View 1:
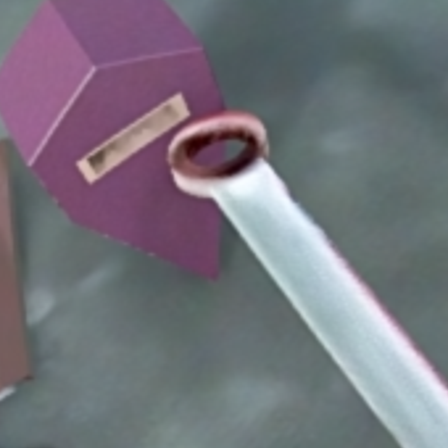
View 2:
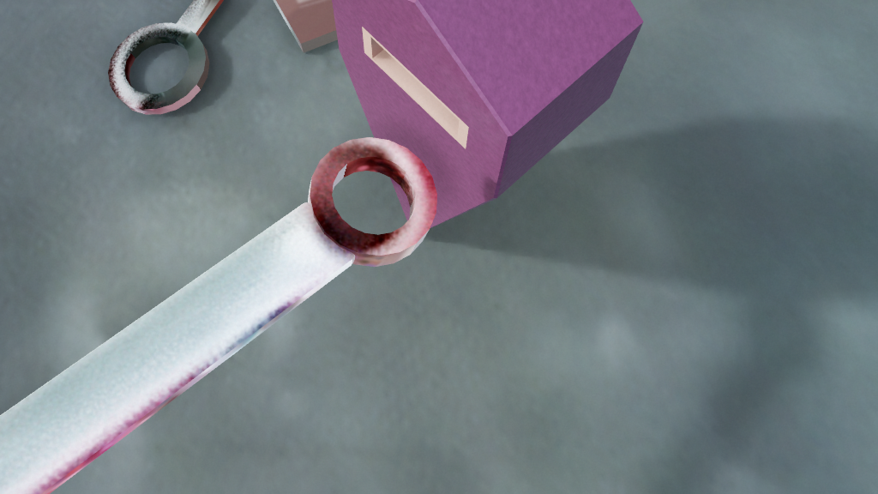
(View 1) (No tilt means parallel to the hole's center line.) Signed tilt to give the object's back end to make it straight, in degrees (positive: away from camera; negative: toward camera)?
+9.1°
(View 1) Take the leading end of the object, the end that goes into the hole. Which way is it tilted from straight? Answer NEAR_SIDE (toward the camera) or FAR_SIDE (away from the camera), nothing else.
FAR_SIDE
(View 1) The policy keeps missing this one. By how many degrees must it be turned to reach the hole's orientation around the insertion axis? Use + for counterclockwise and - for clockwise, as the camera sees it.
6.5°
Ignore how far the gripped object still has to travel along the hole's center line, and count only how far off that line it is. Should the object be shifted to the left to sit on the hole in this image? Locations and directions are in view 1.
Yes
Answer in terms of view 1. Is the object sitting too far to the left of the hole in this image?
No
